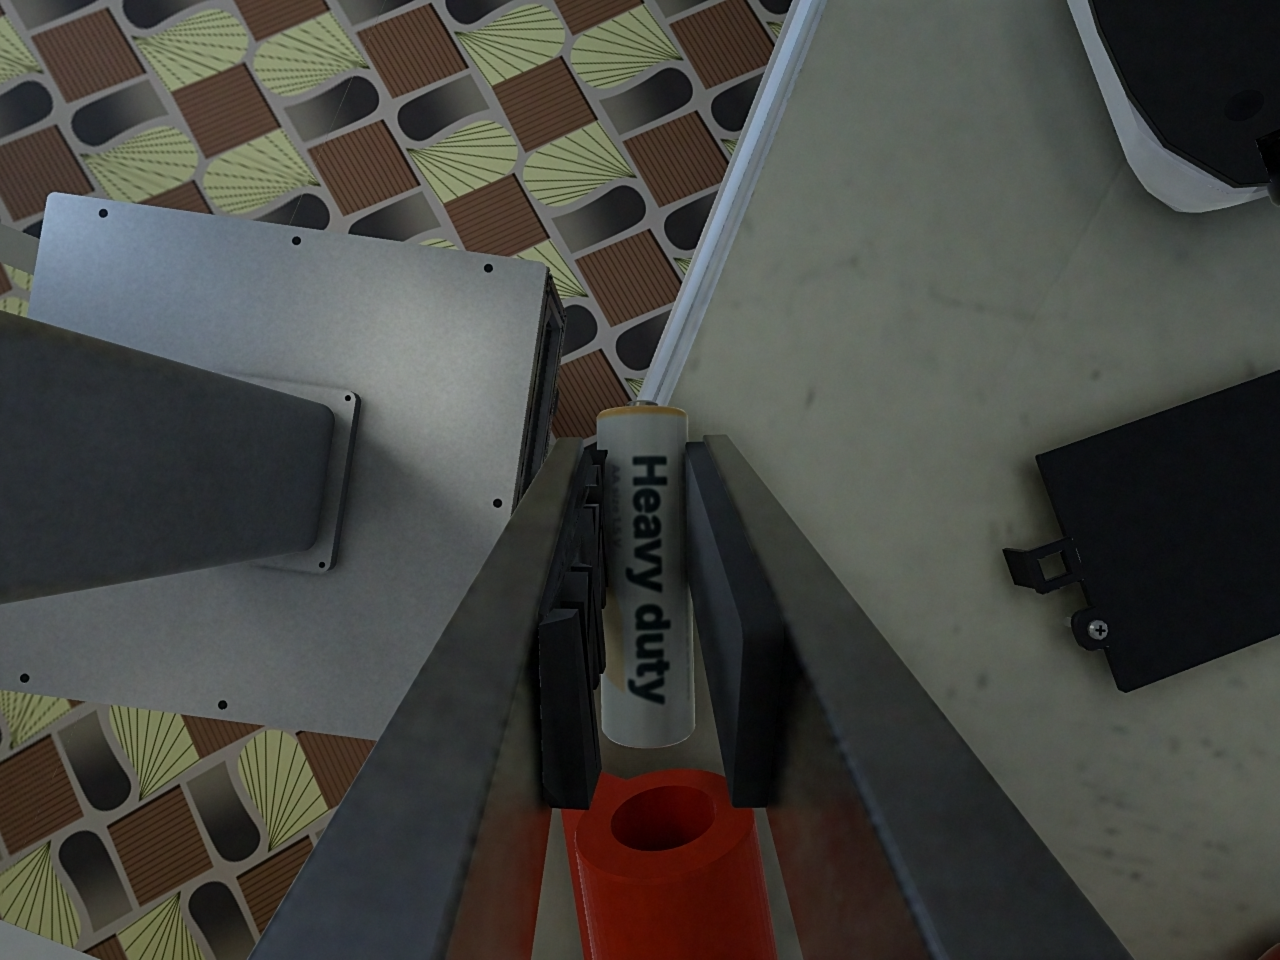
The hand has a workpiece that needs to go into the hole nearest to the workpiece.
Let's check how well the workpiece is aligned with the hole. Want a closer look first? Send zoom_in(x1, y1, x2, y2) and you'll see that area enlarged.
zoom_in(300, 370, 890, 960)
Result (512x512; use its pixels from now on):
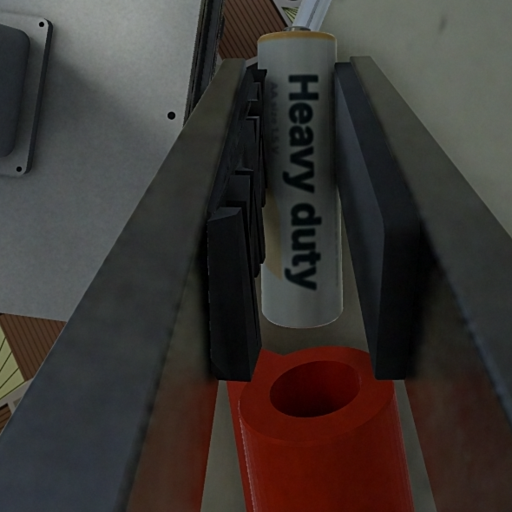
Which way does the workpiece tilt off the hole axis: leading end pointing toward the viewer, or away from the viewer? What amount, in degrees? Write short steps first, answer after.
If it were straight, the workpiece would be seen about 67° from end-on
It's seen about 68° from end-on
Its back end leans 68 - 67 = 1° away from the viewer, so its leading end points toward the viewer
Answer: 1 deg toward
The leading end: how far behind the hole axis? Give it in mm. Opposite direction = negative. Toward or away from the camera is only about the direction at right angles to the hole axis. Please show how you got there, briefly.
Leading end at [302, 313], hole at [315, 386]
Gap along the axis ≈ 11.3 mm
Pushed straight in, it lands at [312, 377]
Its miss has a component of 9.0 px away from the viewer
Scale that way ≈ 3.34 px/mm
Offset = 9.0 / 3.34 = 2.7 mm
Answer: 2.7
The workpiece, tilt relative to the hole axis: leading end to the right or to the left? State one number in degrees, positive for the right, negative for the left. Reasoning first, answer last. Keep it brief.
Leading end at [302, 313]
50 mm back along its center line: [296, 30]
If it were straight, that would be at [257, 33]
The difference has a component of 39.1 px to the right
At about 5.57 px/mm, that's 39.1 / 5.57 = 7.0 mm
Its back end leans asin(7.0 / 50) = 8° that way, so its leading end points to the left
Answer: -8
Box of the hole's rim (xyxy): [269, 360, 361, 417]
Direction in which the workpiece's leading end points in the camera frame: [0.02, 1.00, -0.05]
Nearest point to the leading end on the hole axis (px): [304, 319]
